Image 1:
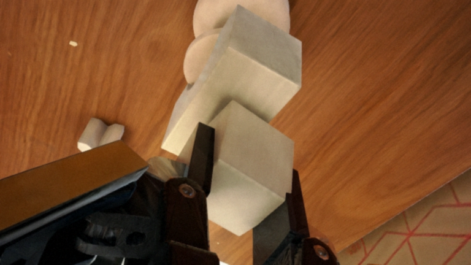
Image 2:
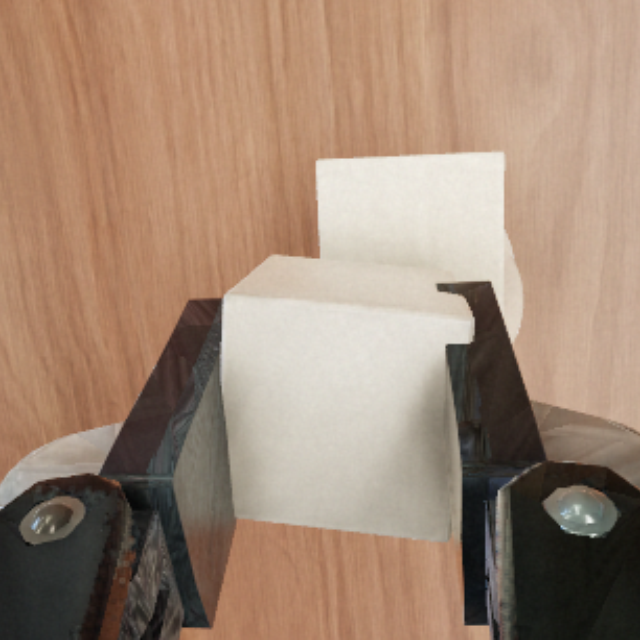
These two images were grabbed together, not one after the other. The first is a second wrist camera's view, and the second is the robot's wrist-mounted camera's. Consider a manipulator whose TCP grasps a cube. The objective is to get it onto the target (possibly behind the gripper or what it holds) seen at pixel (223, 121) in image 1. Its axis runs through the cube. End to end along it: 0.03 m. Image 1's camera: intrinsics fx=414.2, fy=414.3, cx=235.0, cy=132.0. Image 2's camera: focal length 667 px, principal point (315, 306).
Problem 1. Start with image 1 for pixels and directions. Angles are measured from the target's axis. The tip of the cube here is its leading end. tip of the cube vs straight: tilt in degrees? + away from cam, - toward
+2°
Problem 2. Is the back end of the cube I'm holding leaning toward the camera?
Yes.
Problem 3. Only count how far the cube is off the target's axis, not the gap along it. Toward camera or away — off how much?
3.6 mm away from the camera.
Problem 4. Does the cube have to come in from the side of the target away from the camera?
Yes
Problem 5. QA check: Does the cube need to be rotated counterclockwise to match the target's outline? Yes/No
Yes
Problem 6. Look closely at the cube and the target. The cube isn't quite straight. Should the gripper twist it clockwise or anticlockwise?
anticlockwise
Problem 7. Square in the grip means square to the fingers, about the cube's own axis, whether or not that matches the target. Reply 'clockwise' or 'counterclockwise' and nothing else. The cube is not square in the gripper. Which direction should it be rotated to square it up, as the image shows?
counterclockwise
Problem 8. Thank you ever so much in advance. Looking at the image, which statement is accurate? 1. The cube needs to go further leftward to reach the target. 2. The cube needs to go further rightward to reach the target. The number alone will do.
1
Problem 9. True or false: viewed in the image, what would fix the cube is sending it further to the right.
False
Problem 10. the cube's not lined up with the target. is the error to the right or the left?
to the right
